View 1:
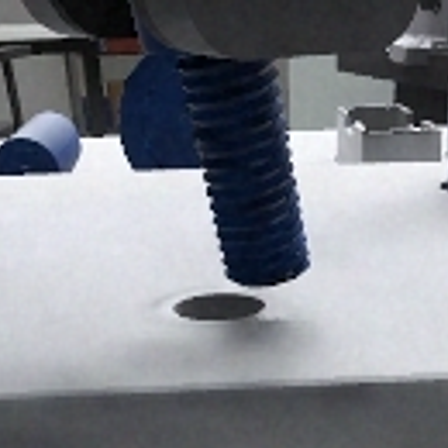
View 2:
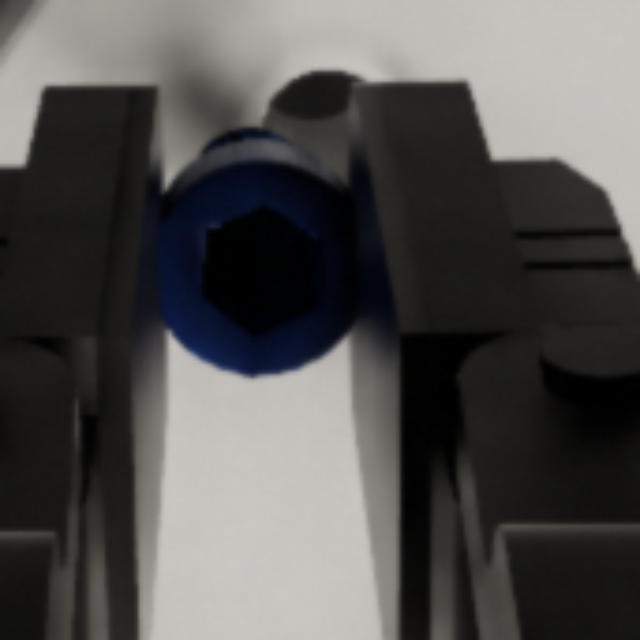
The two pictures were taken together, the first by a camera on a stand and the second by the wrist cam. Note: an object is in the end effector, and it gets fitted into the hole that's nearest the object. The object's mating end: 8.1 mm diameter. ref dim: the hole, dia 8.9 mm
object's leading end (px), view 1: (268, 270)

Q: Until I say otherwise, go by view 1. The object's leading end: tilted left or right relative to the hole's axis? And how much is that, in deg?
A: right, 9 degrees

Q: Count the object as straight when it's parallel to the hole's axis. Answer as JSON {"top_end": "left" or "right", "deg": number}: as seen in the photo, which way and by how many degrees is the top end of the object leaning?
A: {"top_end": "left", "deg": 9}
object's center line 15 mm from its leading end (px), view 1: (233, 101)
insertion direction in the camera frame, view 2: [-0.05, -0.33, 0.94]
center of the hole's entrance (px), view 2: (327, 132)
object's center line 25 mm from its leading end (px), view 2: (259, 259)
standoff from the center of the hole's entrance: 4 mm
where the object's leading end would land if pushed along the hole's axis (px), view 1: (269, 313)
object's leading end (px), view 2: (249, 185)
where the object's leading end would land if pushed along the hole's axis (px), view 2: (246, 163)
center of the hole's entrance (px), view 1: (218, 305)
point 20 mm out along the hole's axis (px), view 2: (350, 249)

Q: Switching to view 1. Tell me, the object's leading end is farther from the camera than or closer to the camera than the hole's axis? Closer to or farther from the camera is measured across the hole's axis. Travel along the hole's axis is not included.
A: closer

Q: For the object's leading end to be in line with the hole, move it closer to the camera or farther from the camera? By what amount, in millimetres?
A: farther, 3 mm

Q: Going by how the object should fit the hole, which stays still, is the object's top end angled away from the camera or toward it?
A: The top end is angled 8 degrees toward the camera.

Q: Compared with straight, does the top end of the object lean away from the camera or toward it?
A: toward
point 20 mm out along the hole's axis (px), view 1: (203, 80)

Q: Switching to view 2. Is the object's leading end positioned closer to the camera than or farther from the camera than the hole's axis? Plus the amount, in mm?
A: farther, 1 mm

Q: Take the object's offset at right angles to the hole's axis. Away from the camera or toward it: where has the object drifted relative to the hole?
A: Away from it
